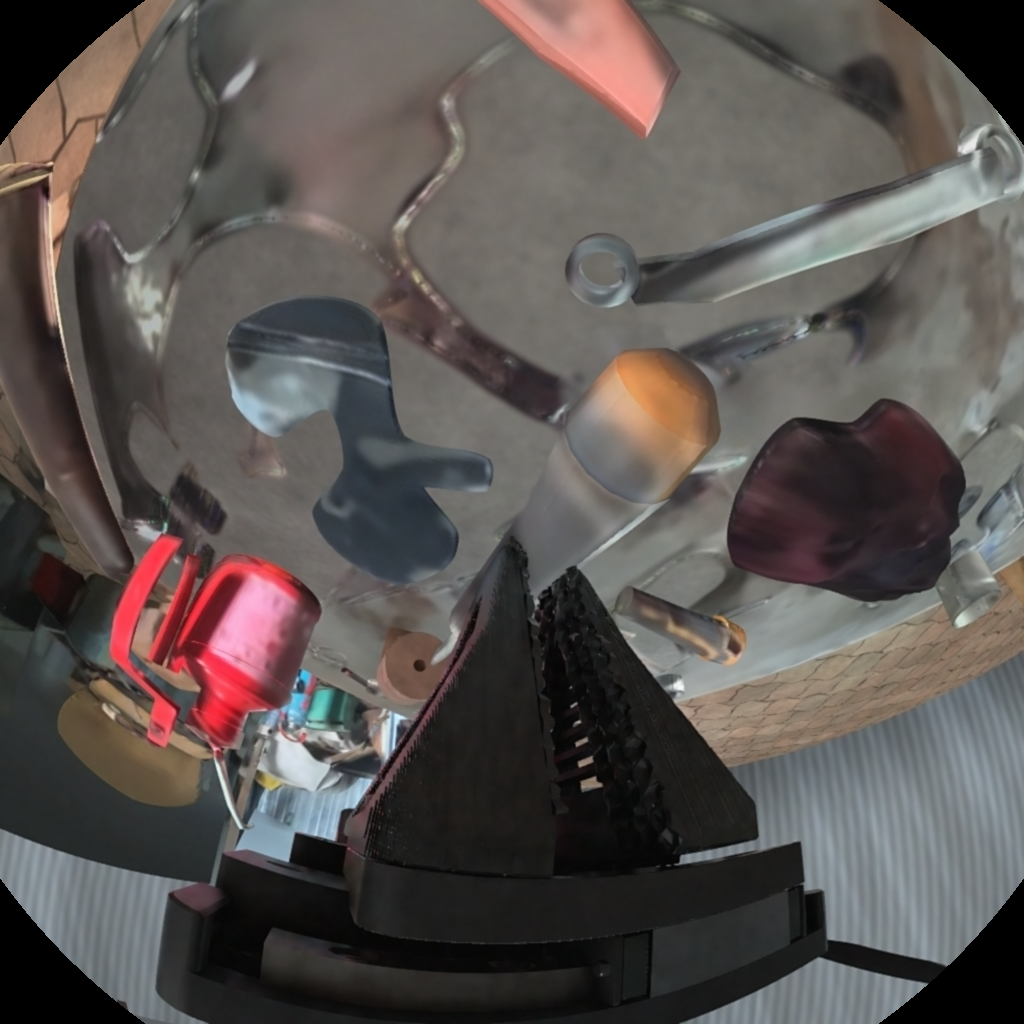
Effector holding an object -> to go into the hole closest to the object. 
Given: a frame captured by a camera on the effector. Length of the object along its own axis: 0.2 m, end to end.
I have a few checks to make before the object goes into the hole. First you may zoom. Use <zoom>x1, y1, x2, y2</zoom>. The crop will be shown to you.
<zoom>390, 620, 490, 720</zoom>
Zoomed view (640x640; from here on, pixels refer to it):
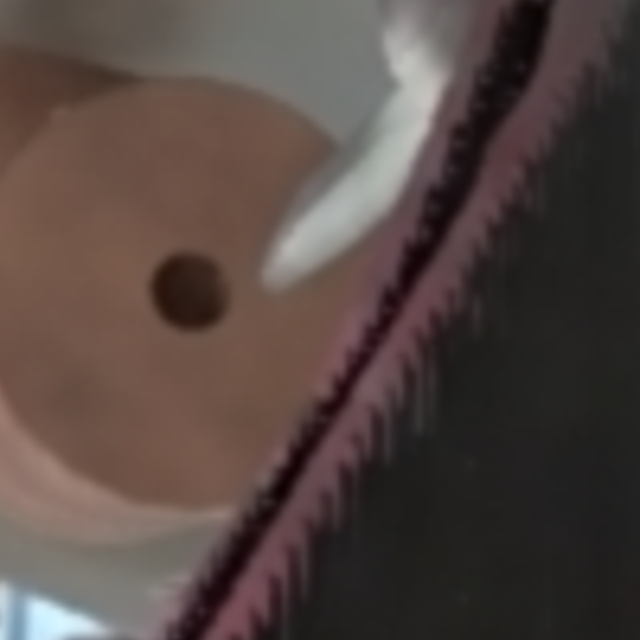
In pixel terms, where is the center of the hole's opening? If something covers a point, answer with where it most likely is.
[190, 292]
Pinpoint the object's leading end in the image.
[273, 275]
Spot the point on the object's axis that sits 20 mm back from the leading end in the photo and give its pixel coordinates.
[328, 220]
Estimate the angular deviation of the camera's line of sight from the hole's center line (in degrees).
13
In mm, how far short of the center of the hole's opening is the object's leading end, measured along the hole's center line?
Hard to tell when looking along the axis: probably 7 to 34 mm. A look from the side would settle it.
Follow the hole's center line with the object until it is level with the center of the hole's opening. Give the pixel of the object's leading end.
[231, 305]
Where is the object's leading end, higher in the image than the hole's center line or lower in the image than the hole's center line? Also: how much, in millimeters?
1 mm lower
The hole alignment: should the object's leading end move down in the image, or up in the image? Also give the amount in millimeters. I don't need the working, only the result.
1 mm up
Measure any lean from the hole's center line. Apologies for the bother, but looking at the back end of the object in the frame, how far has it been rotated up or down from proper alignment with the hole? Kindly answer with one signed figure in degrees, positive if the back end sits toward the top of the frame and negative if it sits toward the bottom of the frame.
+5°
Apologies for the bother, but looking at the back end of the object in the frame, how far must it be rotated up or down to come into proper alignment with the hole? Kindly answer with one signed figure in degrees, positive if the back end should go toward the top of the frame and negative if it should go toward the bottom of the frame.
-5°
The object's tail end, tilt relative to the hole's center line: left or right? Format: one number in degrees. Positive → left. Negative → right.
-1
